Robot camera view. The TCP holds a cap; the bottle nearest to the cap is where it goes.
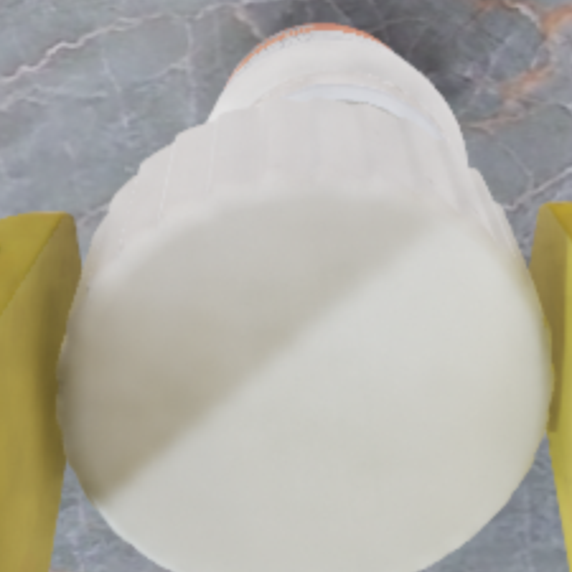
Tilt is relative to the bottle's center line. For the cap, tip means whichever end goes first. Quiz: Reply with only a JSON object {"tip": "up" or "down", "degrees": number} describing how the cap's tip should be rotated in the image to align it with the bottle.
{"tip": "down", "degrees": 15}
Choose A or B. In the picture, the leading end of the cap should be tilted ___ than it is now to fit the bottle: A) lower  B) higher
A
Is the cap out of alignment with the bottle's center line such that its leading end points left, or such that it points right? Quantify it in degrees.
left, 1°
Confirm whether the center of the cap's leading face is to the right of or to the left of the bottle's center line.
left
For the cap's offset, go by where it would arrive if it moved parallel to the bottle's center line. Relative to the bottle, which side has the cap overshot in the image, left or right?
Left
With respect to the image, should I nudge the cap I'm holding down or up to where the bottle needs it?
down
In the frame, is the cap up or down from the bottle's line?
It's up from the line in the frame.
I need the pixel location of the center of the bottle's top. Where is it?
x=339, y=212
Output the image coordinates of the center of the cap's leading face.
x=304, y=300
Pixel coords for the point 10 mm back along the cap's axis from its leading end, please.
x=308, y=366
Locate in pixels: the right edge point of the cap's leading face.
x=519, y=293
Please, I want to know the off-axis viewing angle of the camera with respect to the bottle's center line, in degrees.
14°
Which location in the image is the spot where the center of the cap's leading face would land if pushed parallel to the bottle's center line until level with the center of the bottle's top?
x=303, y=200
